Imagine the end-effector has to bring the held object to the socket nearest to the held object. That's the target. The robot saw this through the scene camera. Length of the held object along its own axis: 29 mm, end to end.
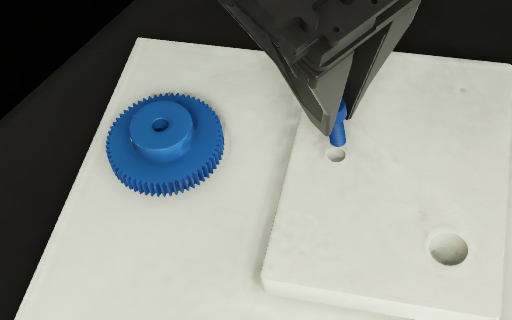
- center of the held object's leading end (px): [338, 141]
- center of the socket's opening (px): [336, 154]
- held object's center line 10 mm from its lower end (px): [335, 128]
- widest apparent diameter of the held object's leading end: 16 px
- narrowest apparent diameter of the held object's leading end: 13 px
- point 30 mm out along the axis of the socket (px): [336, 116]
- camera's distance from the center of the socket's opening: 38.9 cm
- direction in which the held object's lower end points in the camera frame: [0.19, 0.59, 0.79]
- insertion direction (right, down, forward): [0.08, 0.59, 0.80]
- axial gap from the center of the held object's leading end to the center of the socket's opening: 6.2 mm
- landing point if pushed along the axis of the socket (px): [338, 148]
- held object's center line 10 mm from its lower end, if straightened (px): [338, 128]
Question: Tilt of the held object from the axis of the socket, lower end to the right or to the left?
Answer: right
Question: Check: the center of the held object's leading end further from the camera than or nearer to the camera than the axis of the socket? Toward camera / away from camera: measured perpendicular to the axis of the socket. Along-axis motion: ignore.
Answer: further
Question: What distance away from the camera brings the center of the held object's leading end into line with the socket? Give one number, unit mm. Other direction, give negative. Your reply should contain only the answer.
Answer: -3.9
